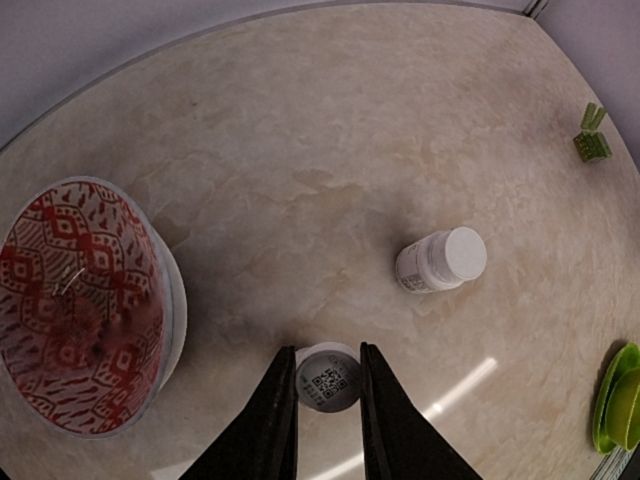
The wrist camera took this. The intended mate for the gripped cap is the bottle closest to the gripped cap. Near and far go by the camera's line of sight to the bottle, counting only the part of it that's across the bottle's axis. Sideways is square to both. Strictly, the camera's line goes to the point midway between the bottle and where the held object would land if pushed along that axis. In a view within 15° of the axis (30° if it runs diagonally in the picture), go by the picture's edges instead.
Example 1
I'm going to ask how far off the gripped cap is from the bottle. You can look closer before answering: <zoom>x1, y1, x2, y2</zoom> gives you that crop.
<zoom>240, 270, 410, 440</zoom>
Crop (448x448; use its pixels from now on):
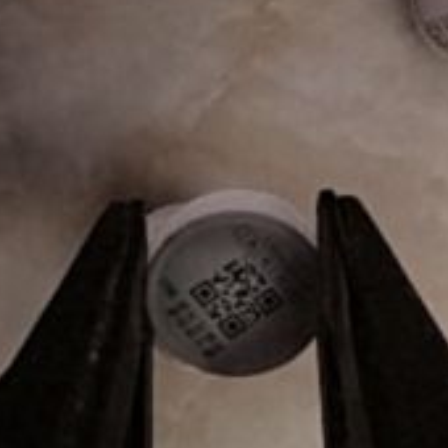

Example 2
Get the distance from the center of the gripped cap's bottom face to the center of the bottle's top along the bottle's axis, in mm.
20 mm

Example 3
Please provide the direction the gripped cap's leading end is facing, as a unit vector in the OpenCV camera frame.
[0.05, 0.15, 0.99]

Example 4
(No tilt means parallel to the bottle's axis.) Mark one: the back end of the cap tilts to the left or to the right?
left

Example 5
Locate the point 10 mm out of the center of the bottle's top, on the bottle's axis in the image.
(220, 332)

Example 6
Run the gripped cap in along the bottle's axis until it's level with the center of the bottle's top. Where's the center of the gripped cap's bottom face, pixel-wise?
(218, 248)

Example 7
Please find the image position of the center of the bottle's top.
(212, 316)

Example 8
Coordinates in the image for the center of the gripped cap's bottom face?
(237, 272)

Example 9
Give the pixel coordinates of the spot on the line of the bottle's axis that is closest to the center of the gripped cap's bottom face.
(229, 350)

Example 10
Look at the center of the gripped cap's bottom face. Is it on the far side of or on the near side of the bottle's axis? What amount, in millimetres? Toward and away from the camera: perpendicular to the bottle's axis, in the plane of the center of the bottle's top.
near side, 10 mm

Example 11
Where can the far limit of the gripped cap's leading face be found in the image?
(280, 340)

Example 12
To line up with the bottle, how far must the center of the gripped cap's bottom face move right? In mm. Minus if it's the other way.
-7

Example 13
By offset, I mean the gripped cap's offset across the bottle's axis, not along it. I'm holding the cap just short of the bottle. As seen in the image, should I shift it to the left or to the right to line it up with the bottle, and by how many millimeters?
To the left, 7 mm

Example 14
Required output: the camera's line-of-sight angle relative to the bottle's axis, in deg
18°

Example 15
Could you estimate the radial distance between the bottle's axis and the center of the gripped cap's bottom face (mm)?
13 mm
